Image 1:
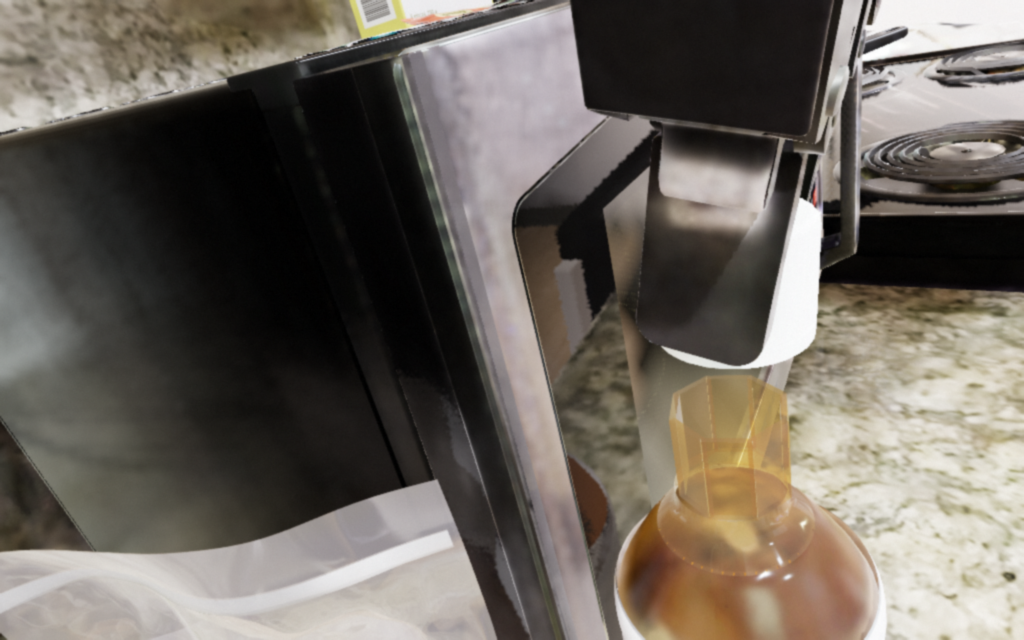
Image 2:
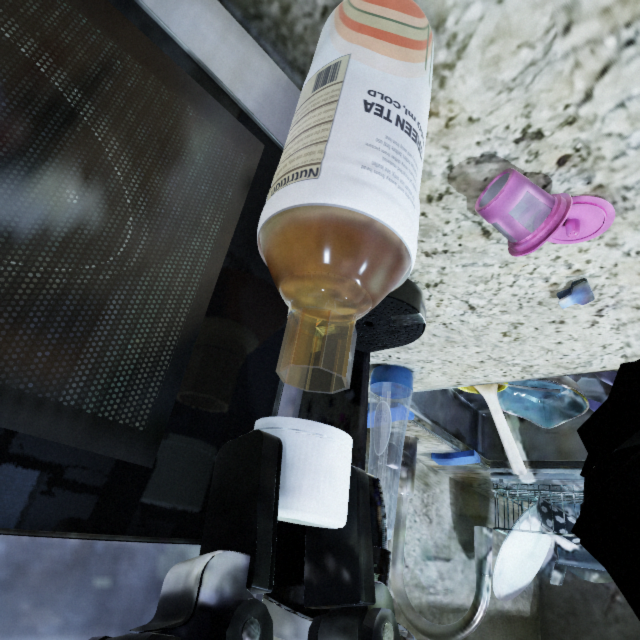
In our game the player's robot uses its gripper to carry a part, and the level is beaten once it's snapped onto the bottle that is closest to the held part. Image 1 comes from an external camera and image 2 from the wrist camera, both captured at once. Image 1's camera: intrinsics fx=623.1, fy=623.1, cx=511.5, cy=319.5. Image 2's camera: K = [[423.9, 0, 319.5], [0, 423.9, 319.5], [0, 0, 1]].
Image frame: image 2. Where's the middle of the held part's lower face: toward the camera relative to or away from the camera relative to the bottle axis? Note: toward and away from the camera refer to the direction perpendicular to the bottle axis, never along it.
Toward
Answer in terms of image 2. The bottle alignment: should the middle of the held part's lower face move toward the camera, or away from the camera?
Away
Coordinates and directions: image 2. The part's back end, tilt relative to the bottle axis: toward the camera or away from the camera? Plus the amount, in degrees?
1 degree toward
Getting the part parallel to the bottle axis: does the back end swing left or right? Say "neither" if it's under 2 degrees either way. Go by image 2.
neither
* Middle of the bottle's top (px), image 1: [727, 406]
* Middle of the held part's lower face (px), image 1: [732, 329]
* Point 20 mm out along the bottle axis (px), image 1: [719, 327]
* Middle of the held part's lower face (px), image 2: [303, 432]
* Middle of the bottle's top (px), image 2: [312, 380]
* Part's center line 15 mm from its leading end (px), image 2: [294, 482]
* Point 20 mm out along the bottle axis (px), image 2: [302, 438]
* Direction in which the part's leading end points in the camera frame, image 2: [0.16, -0.86, 0.49]
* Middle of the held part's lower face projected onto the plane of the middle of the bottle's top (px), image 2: [313, 377]
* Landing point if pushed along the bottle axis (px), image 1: [738, 403]
